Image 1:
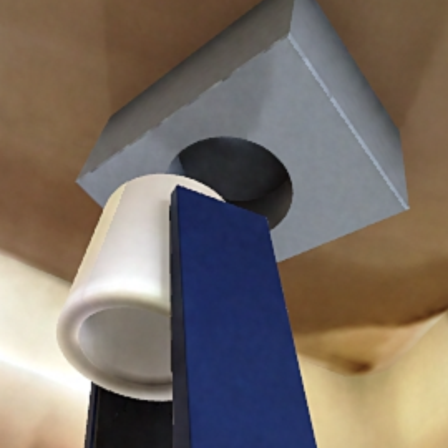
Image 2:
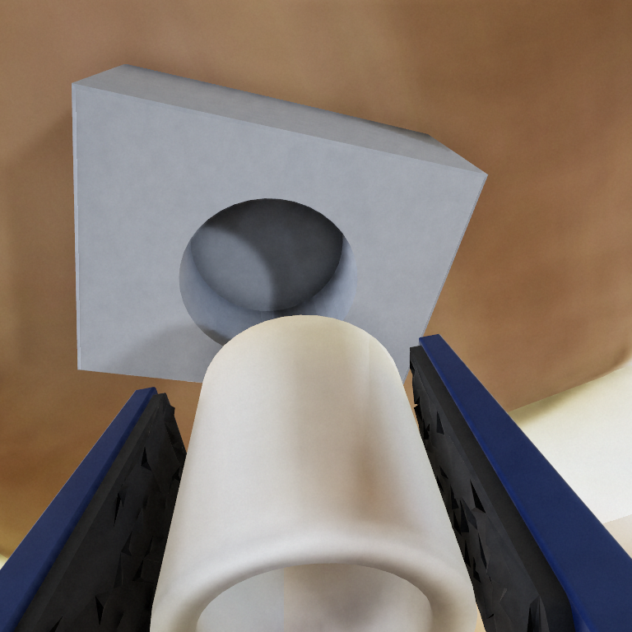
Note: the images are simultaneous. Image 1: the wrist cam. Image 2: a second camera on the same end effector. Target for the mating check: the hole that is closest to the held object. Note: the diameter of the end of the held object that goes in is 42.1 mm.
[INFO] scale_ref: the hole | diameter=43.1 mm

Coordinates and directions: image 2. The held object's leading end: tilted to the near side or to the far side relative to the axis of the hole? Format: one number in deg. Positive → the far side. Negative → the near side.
1
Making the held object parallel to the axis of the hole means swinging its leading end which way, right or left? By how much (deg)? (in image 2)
Left, 3 deg
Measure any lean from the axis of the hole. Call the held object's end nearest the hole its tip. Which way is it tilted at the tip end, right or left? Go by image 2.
right
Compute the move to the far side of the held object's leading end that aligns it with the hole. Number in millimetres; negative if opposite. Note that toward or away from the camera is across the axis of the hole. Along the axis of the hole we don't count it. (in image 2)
-14
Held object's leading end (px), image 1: (169, 230)
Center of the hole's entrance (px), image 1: (226, 192)
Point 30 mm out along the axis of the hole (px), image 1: (212, 253)
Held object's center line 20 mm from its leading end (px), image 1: (157, 275)
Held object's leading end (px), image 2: (302, 397)
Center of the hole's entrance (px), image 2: (270, 285)
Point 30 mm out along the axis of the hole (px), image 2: (274, 358)
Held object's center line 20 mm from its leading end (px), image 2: (306, 471)
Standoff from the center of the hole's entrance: 27 mm
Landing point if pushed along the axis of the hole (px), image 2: (293, 330)
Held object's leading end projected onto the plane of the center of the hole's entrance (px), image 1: (185, 179)
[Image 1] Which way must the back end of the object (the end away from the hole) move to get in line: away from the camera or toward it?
Away from the camera
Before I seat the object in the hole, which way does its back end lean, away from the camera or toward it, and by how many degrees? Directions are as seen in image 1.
Toward the camera, by 2 degrees.
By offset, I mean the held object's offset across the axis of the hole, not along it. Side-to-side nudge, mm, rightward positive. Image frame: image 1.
15 mm
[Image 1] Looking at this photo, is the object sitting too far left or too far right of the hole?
It's sitting too far left.
